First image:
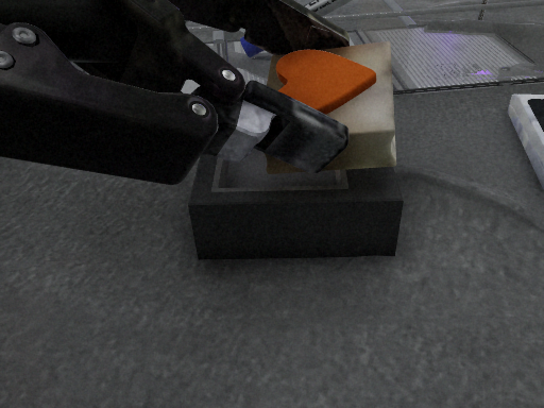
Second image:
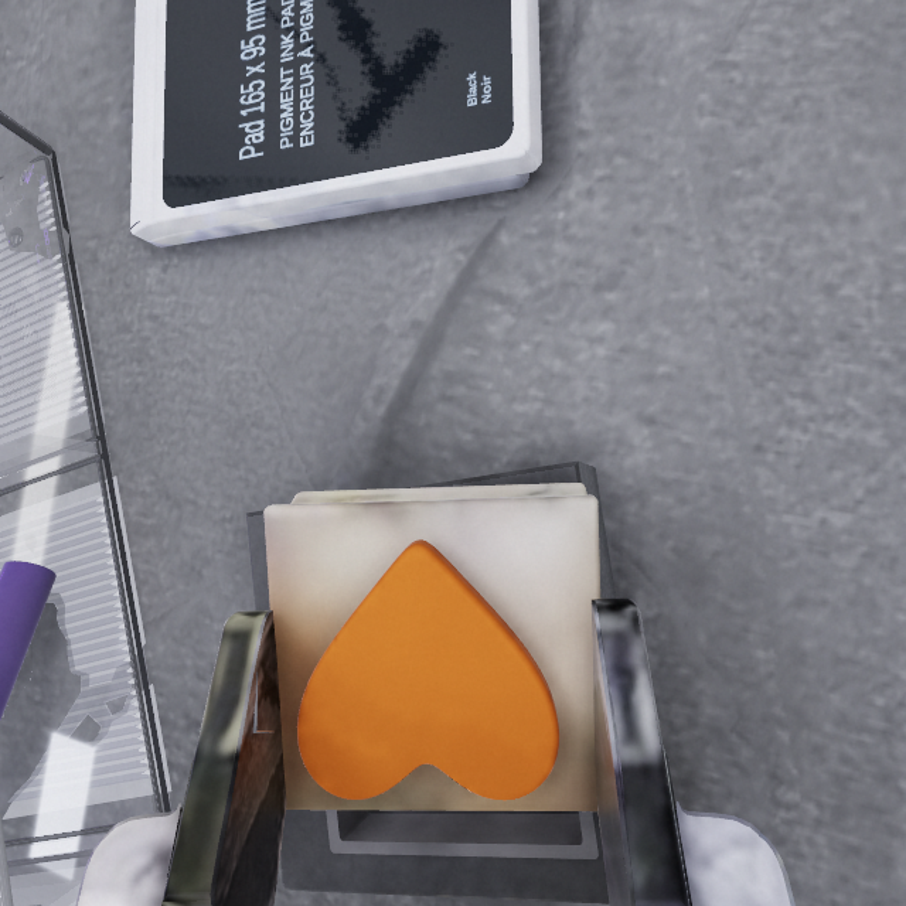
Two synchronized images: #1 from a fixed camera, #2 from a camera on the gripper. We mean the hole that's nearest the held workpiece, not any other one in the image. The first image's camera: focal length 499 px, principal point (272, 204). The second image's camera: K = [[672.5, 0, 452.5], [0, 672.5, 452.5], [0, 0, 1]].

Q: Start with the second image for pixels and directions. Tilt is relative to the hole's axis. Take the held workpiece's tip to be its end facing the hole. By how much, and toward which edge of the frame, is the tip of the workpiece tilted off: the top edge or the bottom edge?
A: 8° toward the top edge
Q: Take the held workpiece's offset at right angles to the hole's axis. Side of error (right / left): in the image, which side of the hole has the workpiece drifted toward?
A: Right
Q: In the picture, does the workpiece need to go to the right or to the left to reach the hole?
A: It needs to go to the left.
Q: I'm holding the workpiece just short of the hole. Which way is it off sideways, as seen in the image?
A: Right.
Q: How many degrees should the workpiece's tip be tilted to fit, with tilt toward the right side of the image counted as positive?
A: 14°
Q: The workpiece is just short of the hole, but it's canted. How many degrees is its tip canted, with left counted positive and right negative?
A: +14°
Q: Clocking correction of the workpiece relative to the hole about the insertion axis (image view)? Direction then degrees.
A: CCW 7 deg
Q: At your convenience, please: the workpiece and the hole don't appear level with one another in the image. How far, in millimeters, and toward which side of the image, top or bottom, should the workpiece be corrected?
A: Toward the bottom, 23.0 mm
